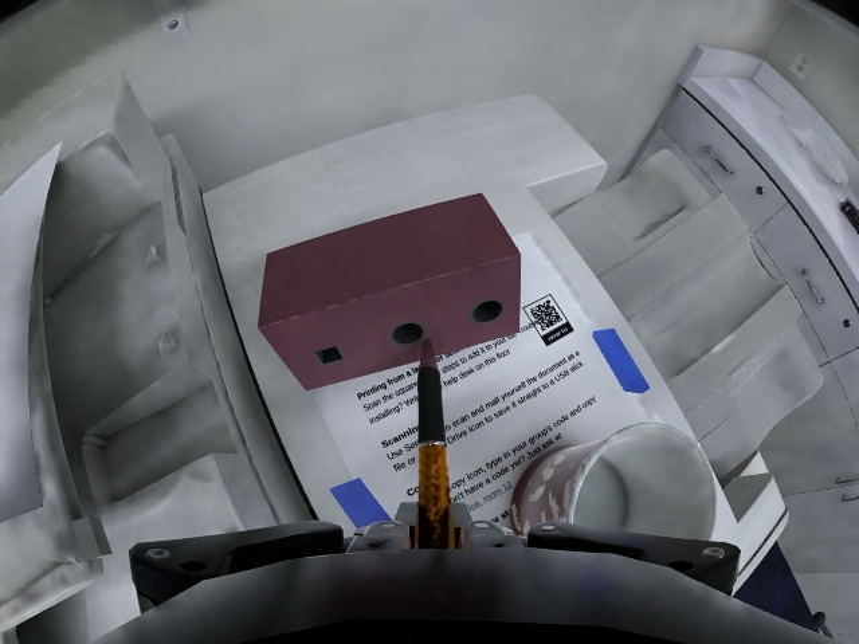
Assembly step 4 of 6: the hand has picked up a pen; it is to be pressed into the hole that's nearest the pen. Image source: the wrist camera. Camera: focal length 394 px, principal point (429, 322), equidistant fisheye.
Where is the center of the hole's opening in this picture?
(407, 333)

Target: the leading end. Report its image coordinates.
(427, 341)

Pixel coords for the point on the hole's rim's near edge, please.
(404, 324)

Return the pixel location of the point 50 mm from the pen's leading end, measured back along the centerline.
(431, 435)

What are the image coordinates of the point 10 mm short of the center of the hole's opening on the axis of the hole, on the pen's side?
(411, 349)

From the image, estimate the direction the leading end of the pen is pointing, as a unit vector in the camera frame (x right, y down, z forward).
[-0.04, -0.76, 0.64]

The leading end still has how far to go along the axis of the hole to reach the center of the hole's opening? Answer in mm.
4 mm

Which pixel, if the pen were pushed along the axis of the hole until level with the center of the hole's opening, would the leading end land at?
(425, 335)

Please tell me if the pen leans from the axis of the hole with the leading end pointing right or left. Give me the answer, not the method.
right

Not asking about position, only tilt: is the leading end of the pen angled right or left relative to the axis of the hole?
right

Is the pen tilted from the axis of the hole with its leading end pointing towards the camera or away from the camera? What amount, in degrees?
0°

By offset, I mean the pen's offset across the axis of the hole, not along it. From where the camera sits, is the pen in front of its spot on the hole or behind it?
behind
